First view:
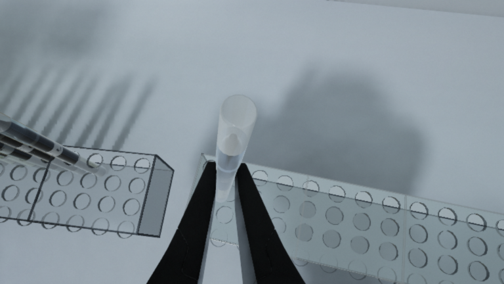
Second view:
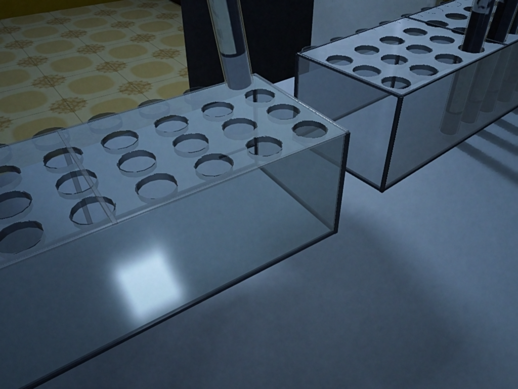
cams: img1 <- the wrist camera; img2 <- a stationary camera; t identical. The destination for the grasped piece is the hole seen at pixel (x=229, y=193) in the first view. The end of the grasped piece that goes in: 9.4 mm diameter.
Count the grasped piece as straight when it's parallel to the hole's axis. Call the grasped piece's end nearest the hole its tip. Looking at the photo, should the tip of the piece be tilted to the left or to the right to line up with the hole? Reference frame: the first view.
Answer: To the right.

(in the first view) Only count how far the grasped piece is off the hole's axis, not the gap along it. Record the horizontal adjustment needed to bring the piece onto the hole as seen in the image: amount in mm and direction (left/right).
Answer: 4 mm right

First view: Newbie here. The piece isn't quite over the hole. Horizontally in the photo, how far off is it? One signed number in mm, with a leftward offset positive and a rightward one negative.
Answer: +4 mm

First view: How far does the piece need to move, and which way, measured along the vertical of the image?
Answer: 4 mm toward the top

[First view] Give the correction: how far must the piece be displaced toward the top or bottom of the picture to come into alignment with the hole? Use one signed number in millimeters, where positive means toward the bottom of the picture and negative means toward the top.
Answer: -4 mm

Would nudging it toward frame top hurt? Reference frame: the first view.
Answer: No
